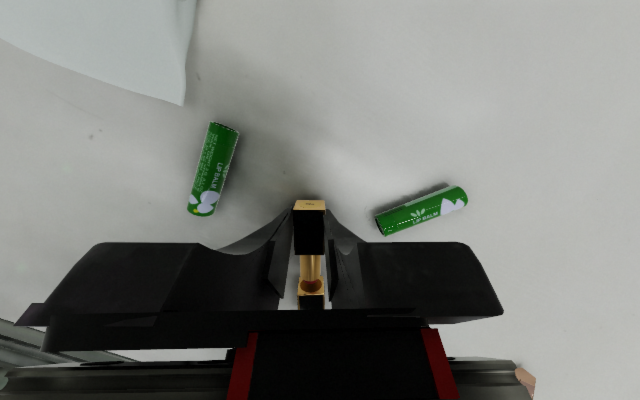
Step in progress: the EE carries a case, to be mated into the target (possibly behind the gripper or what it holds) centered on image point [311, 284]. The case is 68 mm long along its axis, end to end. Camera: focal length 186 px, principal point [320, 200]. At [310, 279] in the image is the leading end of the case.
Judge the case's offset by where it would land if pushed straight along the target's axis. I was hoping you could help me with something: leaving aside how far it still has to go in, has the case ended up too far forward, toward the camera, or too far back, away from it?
forward
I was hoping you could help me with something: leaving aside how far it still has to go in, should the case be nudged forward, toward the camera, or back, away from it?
back
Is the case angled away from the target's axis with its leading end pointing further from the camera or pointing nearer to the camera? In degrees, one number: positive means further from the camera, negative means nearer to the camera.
2.2
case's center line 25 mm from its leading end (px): [310, 254]
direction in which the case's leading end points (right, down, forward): [-0.01, 0.95, 0.30]
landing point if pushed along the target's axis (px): [310, 286]
